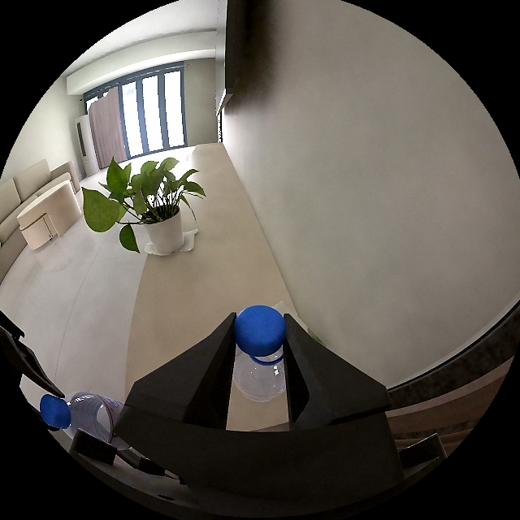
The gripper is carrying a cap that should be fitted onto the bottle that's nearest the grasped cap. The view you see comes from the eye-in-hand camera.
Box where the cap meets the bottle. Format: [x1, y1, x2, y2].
[210, 280, 320, 390]
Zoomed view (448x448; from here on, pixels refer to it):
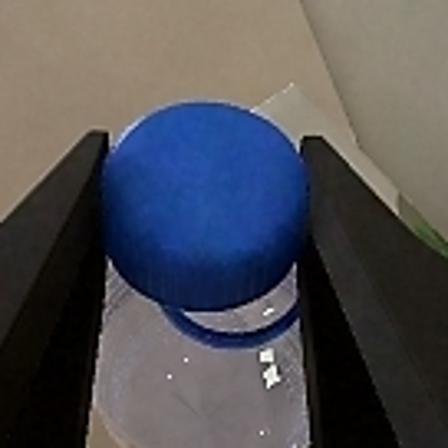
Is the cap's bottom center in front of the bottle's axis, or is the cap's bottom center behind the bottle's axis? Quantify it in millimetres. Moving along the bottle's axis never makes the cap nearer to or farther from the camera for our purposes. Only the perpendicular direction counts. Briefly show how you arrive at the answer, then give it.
Bottom at (202, 225), bottle at (237, 243)
Gap along the axis ≈ 15.1 mm
Pushed straight on, it lands at (200, 262)
Its miss has a component of 23.4 px toward the viewer
Scale that way ≈ 5.47 px/mm
Offset = 23.4 / 5.47 = 4.3 mm
Final answer: in front, 4.3 mm
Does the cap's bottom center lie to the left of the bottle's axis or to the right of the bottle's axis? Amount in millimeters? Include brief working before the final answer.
Bottom at (202, 225), bottle at (237, 243)
Gap along the axis ≈ 15.1 mm
Pushed straight on, it lands at (200, 262)
Its miss has a component of 35.0 px to the left
Scale that way ≈ 6.03 px/mm
Offset = 35.0 / 6.03 = 5.8 mm
Final answer: left, 5.8 mm
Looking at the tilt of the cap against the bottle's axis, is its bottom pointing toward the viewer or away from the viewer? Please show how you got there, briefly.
If it were straight, the cap would be seen about 24° from end-on
It's seen about 33° from end-on
Its rear end leans 33 - 24 = 9° away from the viewer, so its bottom points toward the viewer
Final answer: toward
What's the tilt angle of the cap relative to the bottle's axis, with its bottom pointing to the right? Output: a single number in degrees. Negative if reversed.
1
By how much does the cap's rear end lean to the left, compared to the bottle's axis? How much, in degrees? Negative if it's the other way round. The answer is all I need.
1
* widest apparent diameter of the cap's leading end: 200 px
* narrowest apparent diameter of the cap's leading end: 164 px
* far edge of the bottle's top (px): (245, 176)
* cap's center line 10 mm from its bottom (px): (204, 187)
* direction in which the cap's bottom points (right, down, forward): [-0.03, 0.83, 0.56]
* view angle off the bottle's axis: 23°
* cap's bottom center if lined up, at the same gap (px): (244, 204)
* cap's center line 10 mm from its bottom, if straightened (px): (204, 196)
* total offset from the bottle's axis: 7.2 mm
